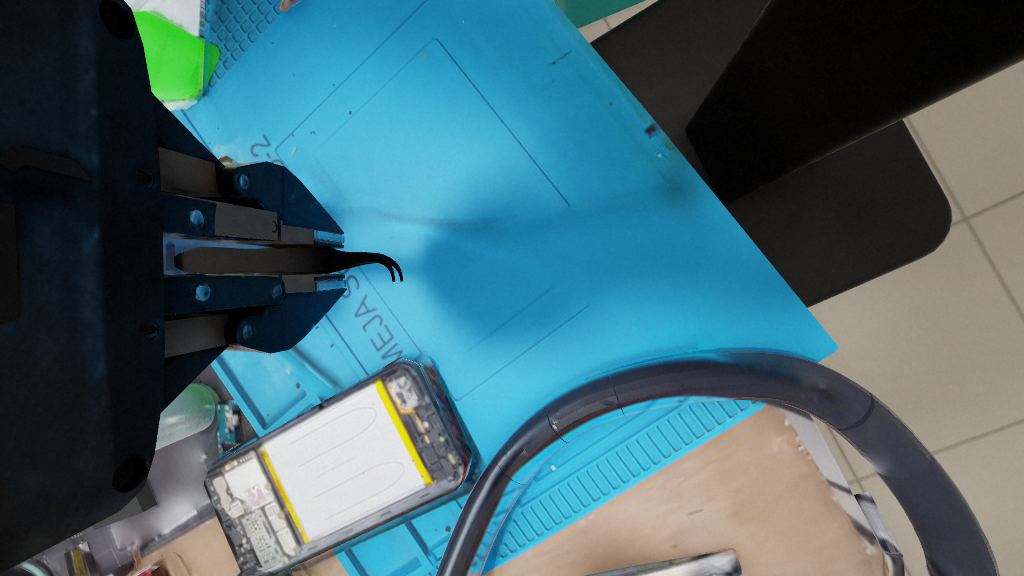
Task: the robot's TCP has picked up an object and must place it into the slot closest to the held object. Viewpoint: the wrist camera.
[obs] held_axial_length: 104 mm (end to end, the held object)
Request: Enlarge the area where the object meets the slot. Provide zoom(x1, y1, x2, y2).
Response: zoom(100, 170, 250, 320)
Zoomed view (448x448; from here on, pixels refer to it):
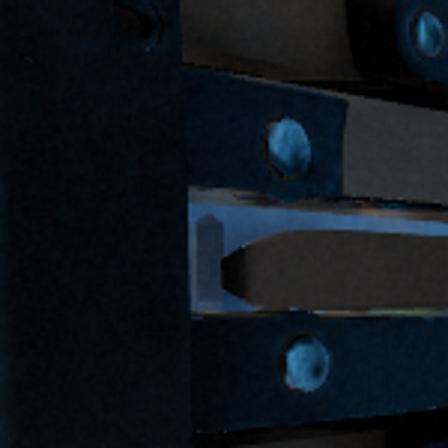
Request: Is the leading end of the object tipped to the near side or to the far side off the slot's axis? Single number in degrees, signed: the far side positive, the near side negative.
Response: 4
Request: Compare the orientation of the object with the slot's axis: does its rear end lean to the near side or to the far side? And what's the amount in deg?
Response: near side, 4°
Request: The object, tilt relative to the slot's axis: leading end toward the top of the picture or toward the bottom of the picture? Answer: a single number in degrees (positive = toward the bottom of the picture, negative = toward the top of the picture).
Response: 0
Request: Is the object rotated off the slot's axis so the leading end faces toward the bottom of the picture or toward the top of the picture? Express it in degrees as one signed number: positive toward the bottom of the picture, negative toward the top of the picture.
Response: 0
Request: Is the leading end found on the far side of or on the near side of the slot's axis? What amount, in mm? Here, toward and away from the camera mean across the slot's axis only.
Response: far side, 1.7 mm
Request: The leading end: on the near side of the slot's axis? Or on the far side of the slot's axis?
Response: far side
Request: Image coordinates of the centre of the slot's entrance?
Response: (210, 261)
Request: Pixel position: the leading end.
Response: (229, 274)
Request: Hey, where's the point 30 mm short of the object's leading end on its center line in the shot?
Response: (398, 273)
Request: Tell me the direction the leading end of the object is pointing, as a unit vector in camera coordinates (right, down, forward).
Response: [-0.97, -0.01, 0.26]
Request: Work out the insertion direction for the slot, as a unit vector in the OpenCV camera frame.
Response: [-0.98, -0.01, 0.19]
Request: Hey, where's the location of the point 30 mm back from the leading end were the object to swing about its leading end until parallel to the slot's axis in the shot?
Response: (411, 274)
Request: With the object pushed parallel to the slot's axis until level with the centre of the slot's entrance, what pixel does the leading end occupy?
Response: (223, 274)
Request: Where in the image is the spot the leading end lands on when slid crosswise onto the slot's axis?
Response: (217, 261)
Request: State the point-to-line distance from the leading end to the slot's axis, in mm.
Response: 2.4 mm
